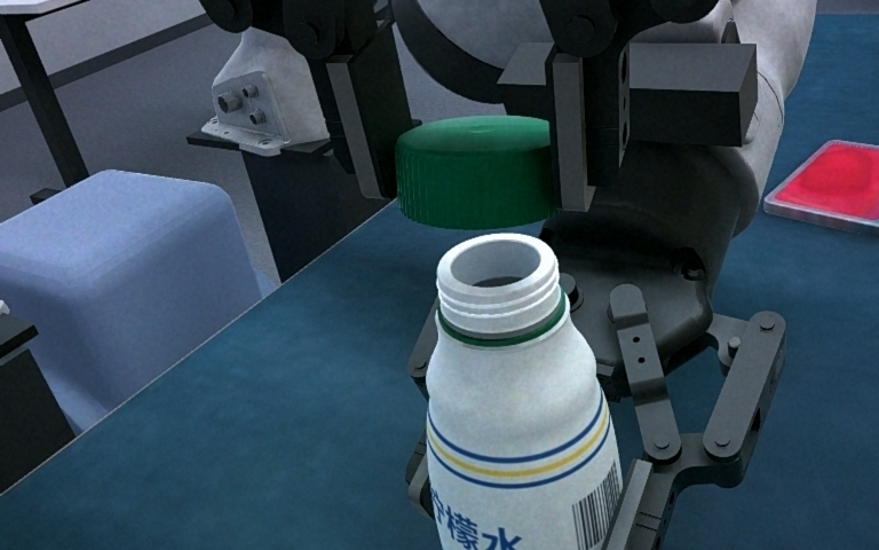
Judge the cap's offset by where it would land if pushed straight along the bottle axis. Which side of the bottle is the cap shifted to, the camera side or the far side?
The camera side, 20 mm.
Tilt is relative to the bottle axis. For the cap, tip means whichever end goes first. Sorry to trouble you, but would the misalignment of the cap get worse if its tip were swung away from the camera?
No
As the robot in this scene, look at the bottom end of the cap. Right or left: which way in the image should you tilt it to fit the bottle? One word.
right
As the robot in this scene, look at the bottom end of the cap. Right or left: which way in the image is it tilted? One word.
left
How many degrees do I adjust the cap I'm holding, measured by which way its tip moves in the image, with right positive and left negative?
5.3°
